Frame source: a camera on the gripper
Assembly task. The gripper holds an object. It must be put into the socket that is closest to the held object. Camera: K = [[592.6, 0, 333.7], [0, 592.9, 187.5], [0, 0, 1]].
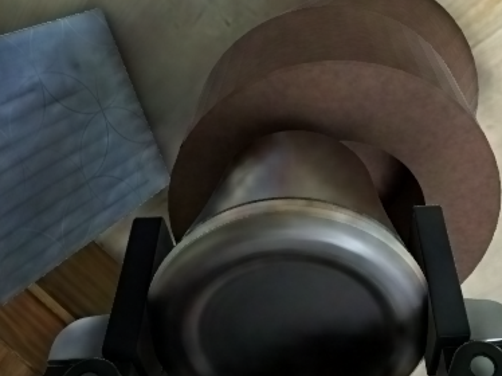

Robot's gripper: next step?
Tilt the object's tail end 3° farther from the camera, pivoting on its leading end. Shift the object 12.7 mm right and 16.8 mm farther from the camera. Then guide it straight in.
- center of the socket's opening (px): [336, 219]
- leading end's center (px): [297, 199]
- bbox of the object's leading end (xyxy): [218, 129, 374, 261]
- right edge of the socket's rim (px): [425, 217]
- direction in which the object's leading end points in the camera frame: [-0.03, -0.50, 0.87]
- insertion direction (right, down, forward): [-0.04, -0.54, 0.84]
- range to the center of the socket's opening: 20.6 cm
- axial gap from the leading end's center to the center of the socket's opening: 12.2 mm
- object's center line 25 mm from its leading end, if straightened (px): [295, 249]
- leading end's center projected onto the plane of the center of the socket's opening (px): [297, 179]
